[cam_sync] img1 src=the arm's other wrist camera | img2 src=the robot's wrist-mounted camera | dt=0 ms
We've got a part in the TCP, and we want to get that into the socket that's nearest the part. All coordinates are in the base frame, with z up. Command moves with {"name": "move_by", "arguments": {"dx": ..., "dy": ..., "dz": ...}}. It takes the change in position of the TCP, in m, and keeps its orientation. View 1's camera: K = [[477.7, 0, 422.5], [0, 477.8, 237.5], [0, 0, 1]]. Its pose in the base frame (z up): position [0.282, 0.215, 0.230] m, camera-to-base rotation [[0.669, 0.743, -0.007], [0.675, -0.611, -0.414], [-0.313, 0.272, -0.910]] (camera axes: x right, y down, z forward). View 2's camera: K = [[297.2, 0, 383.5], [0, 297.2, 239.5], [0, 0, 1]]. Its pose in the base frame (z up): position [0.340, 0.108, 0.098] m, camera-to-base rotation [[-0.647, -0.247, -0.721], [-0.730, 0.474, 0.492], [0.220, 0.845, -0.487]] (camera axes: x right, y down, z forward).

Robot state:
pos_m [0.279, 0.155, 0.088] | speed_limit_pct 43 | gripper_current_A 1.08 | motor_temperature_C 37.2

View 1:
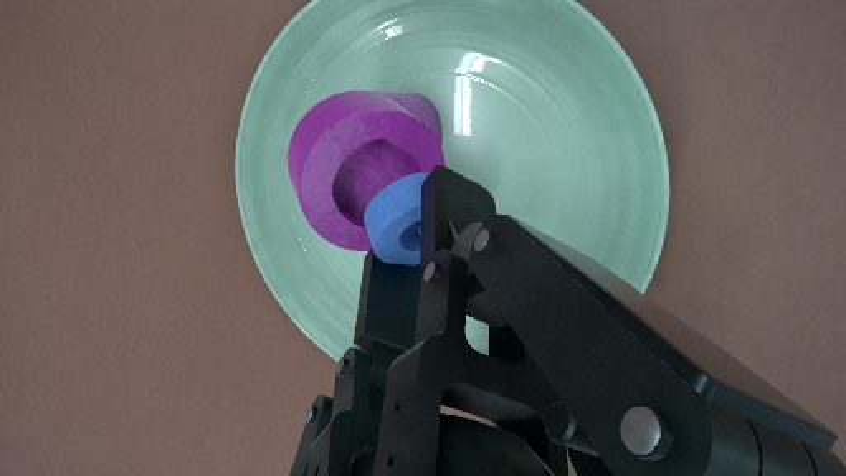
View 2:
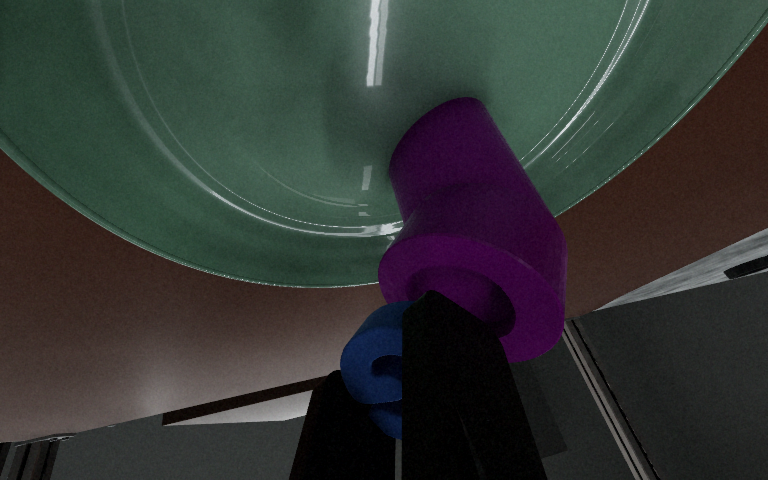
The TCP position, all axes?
[0.279, 0.155, 0.088]
